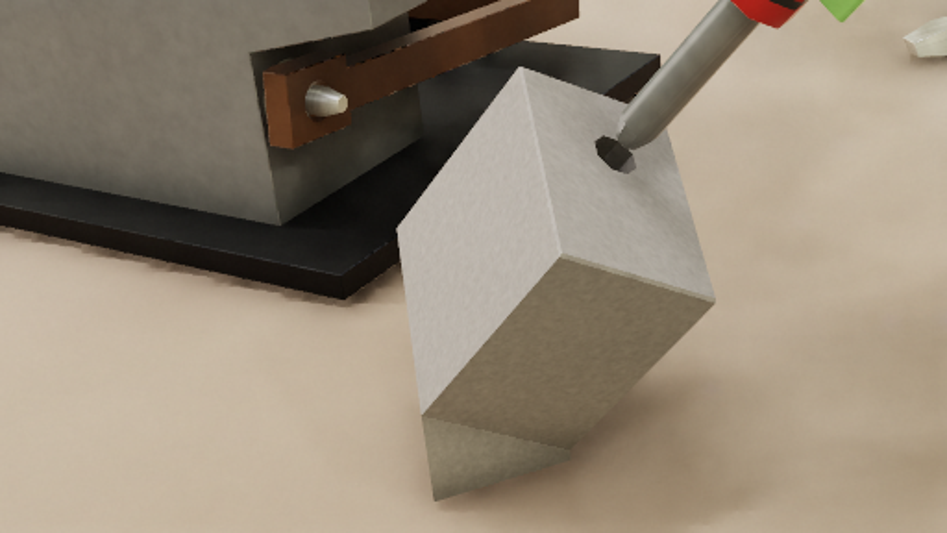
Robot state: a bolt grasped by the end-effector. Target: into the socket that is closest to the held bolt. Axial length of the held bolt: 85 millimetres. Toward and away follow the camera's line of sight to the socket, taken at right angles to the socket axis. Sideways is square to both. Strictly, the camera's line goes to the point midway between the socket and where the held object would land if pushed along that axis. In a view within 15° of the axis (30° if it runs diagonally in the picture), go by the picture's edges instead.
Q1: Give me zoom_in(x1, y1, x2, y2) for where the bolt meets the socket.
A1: zoom_in(540, 10, 730, 200)
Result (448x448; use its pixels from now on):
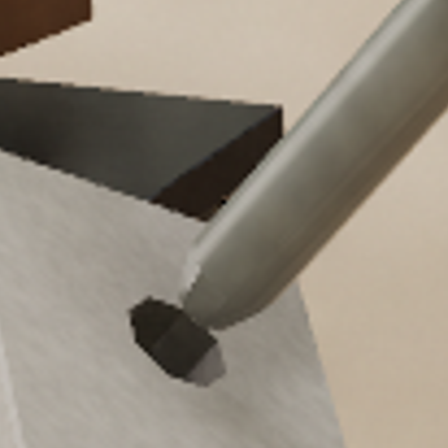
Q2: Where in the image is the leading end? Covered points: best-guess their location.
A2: (202, 309)
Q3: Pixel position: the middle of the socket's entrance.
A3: (177, 341)
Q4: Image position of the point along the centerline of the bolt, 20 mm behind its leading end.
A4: (342, 150)
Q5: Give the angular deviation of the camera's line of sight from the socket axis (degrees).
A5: 58
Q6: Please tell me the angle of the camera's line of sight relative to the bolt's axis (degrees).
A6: 56
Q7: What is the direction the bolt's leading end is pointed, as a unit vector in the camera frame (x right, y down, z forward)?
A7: [-0.49, 0.58, 0.65]
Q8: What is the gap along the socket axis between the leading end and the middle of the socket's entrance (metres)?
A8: 0.005
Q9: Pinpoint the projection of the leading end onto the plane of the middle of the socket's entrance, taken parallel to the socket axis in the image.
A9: (166, 351)
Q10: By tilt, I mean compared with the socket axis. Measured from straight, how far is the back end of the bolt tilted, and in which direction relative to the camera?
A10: 3°, toward the camera
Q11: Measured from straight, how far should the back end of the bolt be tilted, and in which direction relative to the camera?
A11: 3°, away from the camera
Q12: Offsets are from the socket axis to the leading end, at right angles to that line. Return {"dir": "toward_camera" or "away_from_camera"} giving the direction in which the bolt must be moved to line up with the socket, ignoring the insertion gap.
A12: {"dir": "away_from_camera"}
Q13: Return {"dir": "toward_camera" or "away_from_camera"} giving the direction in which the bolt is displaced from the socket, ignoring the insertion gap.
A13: {"dir": "toward_camera"}
